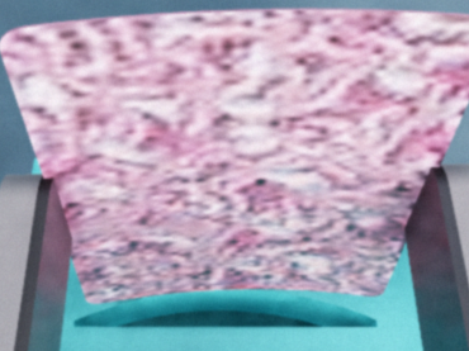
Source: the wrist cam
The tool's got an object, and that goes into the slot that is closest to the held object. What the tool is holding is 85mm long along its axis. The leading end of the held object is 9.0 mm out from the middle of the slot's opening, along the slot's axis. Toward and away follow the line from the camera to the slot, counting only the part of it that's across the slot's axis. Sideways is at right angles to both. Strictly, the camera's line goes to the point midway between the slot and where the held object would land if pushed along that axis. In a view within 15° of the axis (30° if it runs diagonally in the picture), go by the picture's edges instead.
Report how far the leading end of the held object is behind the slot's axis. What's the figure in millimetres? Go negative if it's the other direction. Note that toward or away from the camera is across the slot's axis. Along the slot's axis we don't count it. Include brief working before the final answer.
Leading end at (237, 294), slot at (230, 307)
Gap along the axis ≈ 9.0 mm
Pushed straight in, it lands at (230, 309)
Its miss has a component of 2.2 px toward the viewer
Scale that way ≈ 5.23 px/mm
Offset = 2.2 / 5.23 = 0.4 mm
=> -0.4

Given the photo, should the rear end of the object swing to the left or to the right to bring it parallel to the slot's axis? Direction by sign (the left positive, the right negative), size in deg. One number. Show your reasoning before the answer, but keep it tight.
Leading end at (237, 294)
50 mm back along its center line: (246, 169)
If it were straight, that would be at (286, 178)
The difference has a component of 40.0 px to the left
At about 7.08 px/mm, that's 40.0 / 7.08 = 5.6 mm
Its rear end leans asin(5.6 / 50) = 6° that way, so its leading end points to the right
=> -6

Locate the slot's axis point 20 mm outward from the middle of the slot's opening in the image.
(245, 272)
